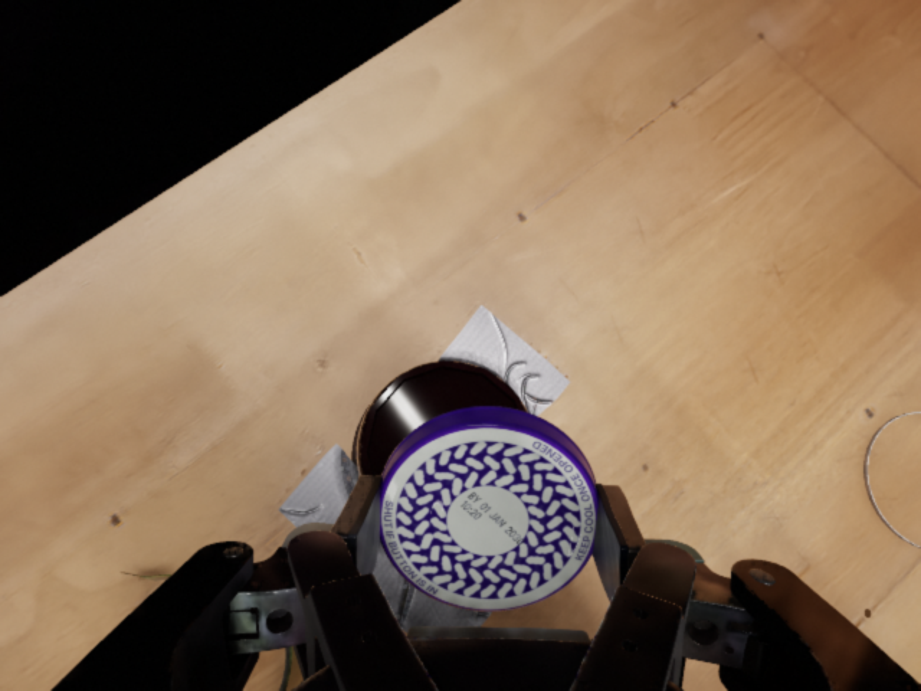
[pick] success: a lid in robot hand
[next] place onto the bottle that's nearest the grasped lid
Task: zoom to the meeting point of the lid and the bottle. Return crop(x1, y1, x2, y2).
crop(250, 131, 810, 691)
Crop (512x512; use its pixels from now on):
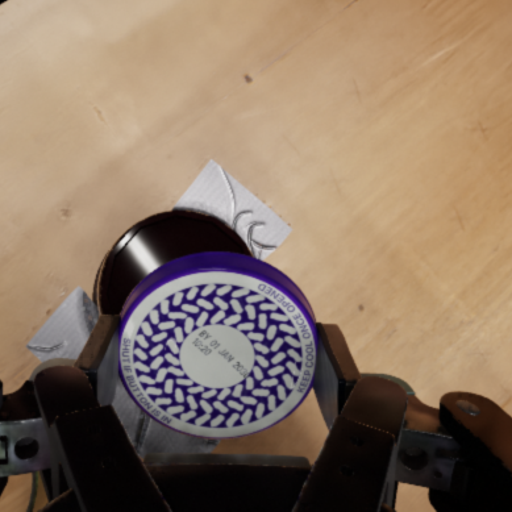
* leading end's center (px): [216, 341]
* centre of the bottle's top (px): [181, 288]
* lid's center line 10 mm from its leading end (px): [217, 360]
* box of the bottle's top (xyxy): [101, 210, 259, 370]
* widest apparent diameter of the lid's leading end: 200 px
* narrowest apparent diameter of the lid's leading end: 170 px
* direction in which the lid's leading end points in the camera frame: [0.04, -0.33, 0.94]
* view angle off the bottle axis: 3 degrees
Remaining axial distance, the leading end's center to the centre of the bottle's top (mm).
Unclear from nearly end-on: roughly 11 to 32 mm. A look from the side would help.
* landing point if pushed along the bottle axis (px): [211, 338]
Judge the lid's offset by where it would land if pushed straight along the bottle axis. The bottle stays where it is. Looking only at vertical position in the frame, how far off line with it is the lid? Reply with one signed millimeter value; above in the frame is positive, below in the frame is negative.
-18.3 mm
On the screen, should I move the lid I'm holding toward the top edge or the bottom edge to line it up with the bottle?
top
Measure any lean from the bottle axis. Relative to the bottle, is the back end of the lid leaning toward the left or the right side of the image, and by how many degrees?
Toward the left side, 5 degrees
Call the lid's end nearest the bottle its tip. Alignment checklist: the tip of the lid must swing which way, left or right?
left
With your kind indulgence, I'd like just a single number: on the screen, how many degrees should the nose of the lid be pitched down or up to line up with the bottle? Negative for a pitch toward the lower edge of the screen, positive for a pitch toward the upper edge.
-32°
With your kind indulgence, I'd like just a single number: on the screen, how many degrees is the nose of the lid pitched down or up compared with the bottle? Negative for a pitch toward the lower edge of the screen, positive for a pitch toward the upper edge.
+32°
